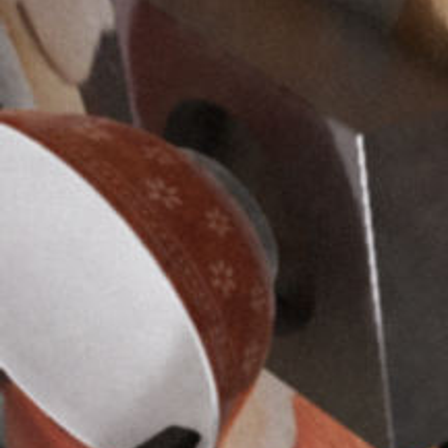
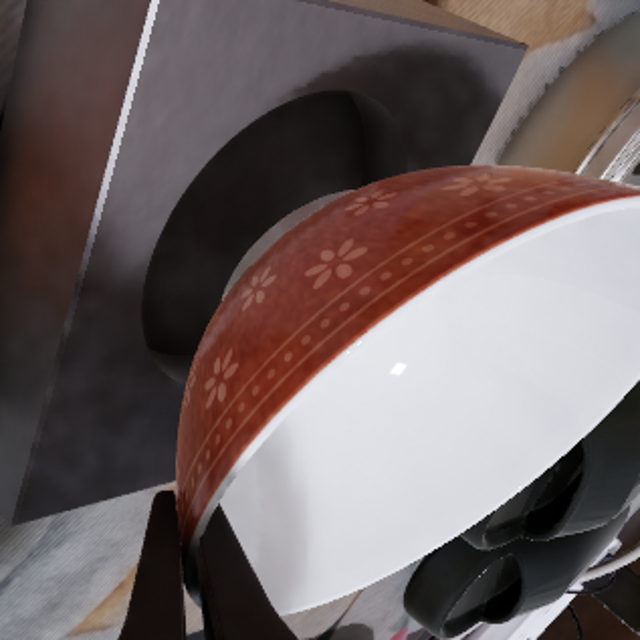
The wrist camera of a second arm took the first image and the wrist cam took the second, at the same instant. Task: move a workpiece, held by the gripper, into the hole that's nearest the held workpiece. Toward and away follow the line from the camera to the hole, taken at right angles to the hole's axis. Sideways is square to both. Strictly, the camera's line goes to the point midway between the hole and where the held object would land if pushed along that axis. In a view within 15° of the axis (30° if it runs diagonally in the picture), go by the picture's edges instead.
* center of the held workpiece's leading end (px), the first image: [218, 219]
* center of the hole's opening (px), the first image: [237, 220]
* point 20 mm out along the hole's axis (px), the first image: [168, 243]
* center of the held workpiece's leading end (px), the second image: [310, 274]
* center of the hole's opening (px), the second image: [283, 252]
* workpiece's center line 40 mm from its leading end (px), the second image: [424, 410]
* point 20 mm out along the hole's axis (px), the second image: [346, 301]
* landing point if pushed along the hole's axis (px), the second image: [291, 260]
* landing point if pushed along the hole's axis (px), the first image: [240, 212]
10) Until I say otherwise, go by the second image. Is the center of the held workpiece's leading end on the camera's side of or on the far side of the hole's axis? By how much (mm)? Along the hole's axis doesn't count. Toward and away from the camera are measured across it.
far side, 4 mm
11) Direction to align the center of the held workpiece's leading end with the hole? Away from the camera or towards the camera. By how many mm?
towards, 4 mm
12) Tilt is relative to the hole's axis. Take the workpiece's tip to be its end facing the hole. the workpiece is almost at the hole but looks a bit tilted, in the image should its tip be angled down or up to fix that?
its tip should be angled down.
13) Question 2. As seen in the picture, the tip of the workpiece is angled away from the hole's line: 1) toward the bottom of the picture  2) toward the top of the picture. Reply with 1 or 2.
2
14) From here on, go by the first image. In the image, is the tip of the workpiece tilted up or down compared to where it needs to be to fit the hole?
up
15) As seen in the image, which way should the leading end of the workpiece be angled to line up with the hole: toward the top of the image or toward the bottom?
bottom
